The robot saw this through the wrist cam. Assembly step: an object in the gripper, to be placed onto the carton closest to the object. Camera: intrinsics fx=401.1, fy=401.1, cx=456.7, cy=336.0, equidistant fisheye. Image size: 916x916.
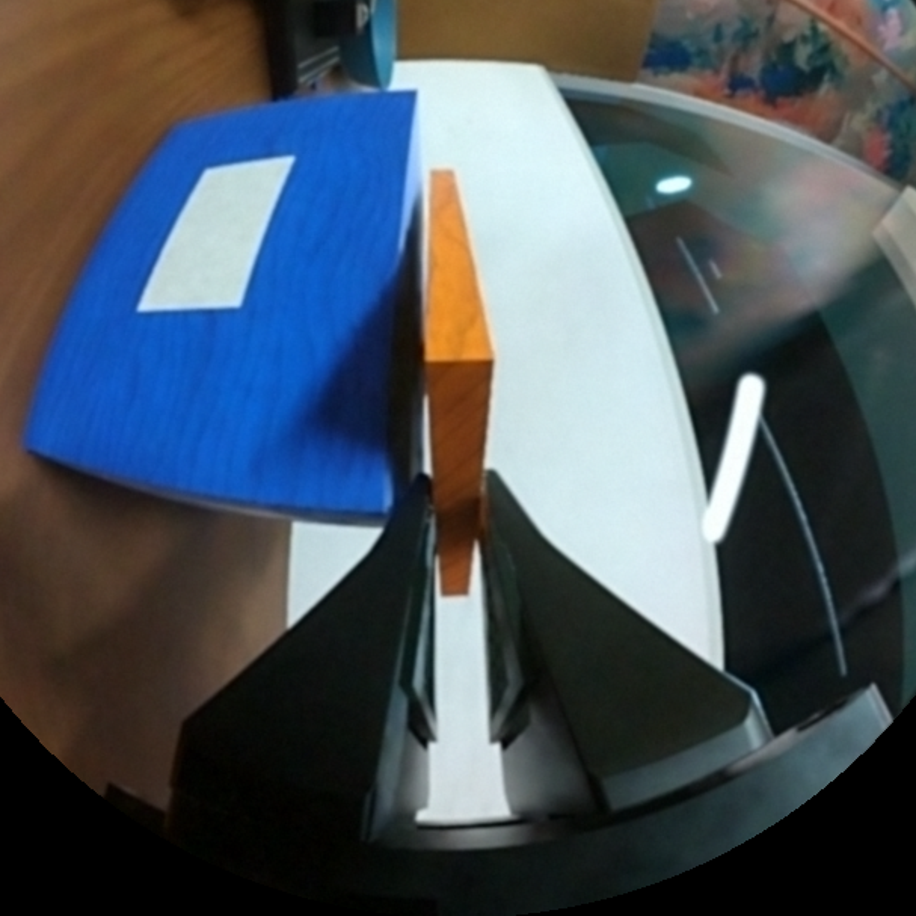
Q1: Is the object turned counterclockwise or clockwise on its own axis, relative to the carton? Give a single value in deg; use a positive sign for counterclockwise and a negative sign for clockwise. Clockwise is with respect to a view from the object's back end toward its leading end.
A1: -25
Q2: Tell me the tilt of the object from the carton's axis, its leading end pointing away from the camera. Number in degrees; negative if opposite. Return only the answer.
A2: -1
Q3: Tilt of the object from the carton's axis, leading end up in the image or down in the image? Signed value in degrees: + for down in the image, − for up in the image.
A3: 1
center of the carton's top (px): (417, 330)
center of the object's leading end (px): (432, 364)
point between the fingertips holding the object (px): (452, 494)
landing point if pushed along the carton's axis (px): (413, 364)
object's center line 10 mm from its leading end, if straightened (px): (461, 364)
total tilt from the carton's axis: 2°
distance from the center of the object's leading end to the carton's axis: 25.6 mm
